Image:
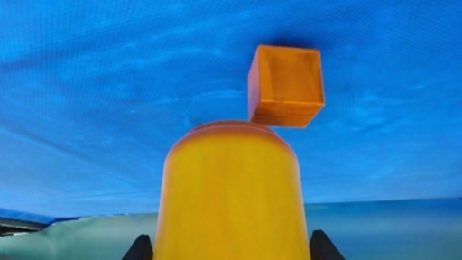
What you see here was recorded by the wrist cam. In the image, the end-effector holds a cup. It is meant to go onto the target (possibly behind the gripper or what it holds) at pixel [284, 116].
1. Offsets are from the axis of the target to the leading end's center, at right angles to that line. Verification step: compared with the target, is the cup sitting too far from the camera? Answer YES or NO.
NO
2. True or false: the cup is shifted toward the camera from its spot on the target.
True
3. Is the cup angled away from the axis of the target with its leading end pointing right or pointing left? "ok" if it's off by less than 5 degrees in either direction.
ok
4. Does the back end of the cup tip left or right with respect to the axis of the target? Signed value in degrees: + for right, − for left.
+1
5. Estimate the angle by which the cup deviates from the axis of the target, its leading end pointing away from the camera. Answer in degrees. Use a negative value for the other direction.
+9
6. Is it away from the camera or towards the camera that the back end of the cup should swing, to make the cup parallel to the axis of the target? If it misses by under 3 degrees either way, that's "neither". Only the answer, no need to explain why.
away
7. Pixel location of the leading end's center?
[231, 145]
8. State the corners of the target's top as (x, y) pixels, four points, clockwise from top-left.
[259, 101], [326, 104], [305, 129], [247, 126]
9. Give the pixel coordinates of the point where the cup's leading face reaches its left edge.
[182, 147]
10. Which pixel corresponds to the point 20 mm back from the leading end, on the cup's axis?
[231, 195]
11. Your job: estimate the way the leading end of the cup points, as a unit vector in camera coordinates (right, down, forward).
[0.00, -0.86, 0.51]
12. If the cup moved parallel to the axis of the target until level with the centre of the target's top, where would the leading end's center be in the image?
[231, 113]
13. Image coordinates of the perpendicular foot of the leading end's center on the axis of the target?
[286, 147]
